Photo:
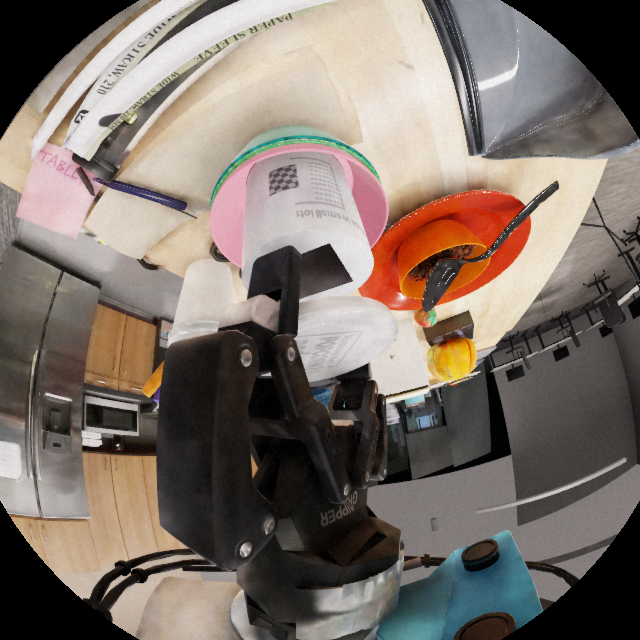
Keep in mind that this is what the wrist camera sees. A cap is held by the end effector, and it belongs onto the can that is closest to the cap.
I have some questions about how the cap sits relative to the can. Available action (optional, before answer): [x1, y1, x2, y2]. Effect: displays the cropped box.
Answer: [180, 140, 450, 410]
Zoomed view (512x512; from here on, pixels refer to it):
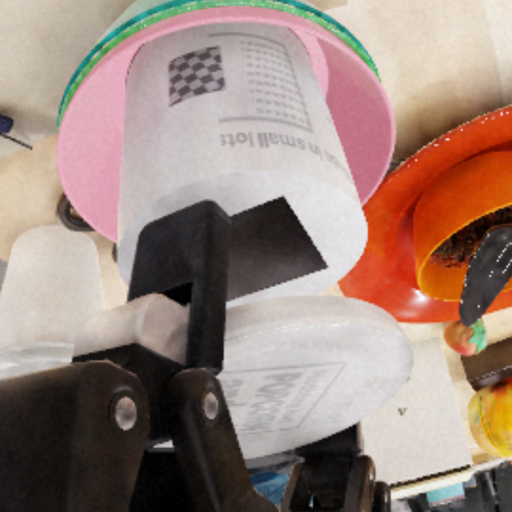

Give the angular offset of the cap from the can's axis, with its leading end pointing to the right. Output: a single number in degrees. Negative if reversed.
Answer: -4

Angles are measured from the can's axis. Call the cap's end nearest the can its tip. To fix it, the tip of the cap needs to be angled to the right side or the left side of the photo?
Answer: It needs to be angled to the right side.

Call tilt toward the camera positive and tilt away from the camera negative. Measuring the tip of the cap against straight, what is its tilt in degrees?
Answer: -6°

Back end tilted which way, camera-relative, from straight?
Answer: Toward the camera.

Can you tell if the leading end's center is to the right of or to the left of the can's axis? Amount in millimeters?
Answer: 0.6 mm left

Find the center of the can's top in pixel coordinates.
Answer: (244, 260)

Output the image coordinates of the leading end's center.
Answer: (262, 385)

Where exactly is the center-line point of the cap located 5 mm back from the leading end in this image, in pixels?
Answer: (266, 402)

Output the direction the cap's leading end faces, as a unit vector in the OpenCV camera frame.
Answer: [-0.22, -0.84, 0.50]

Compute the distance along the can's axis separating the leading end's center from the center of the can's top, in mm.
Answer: 38.5

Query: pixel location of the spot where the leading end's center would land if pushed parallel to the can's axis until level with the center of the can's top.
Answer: (242, 262)
